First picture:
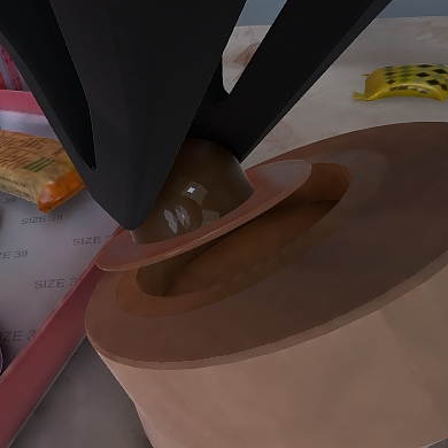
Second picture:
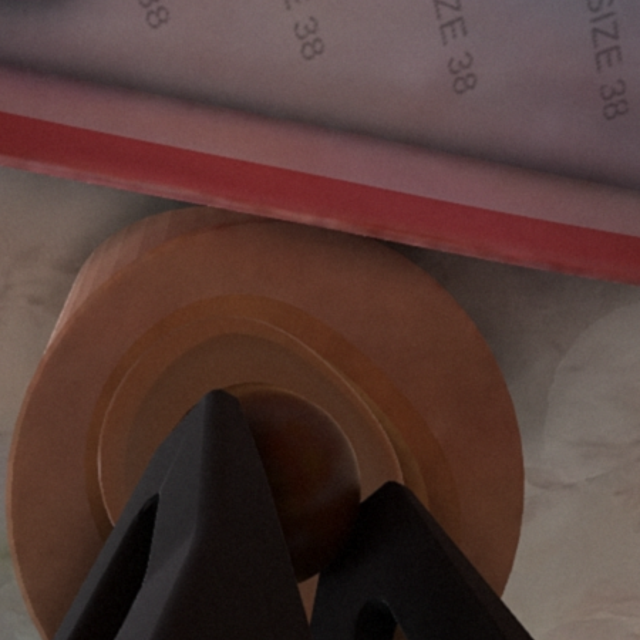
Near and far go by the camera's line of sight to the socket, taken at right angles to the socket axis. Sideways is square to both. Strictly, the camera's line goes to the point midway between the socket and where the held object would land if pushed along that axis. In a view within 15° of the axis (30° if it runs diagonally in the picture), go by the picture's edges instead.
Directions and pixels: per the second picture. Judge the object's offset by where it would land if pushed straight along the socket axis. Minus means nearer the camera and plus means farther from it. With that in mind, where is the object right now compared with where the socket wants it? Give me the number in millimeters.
-6 mm
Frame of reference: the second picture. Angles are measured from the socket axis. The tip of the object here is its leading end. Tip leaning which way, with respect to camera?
Toward the camera.
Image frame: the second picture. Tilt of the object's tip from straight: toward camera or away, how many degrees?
Toward, 7°
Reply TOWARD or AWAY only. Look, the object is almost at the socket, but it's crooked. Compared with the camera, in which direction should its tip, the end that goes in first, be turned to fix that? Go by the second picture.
AWAY
